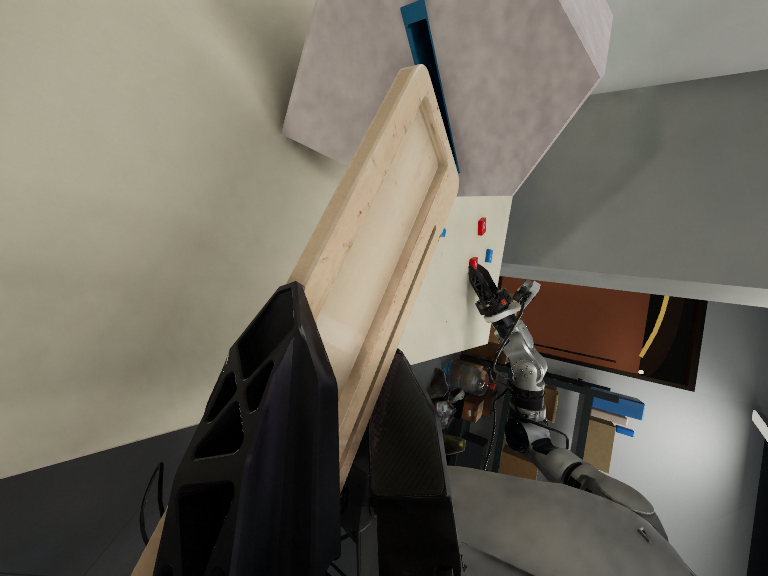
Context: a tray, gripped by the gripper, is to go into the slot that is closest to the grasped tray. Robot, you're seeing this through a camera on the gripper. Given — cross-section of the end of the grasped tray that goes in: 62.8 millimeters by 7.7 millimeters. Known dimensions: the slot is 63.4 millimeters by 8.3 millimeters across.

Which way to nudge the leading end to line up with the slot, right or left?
Left

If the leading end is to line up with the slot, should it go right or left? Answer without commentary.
Left

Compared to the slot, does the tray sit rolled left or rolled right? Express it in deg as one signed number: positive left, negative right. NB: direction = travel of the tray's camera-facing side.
0

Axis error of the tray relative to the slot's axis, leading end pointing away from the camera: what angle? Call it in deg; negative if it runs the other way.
-8

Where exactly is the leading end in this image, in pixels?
(438, 132)

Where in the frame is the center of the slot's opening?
(435, 106)

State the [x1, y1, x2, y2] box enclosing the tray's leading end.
[407, 62, 460, 180]

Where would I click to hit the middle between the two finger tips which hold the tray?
(358, 324)

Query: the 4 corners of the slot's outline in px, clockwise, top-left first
(406, 25), (426, 18), (456, 164), (442, 165)

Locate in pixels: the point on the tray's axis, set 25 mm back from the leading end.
(418, 177)

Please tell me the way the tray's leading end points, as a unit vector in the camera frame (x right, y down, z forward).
[0.38, -0.88, 0.27]

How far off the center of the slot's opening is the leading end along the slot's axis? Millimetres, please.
16 mm

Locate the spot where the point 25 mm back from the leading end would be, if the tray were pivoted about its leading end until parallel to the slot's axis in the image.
(419, 171)

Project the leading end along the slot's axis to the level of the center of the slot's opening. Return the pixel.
(448, 111)
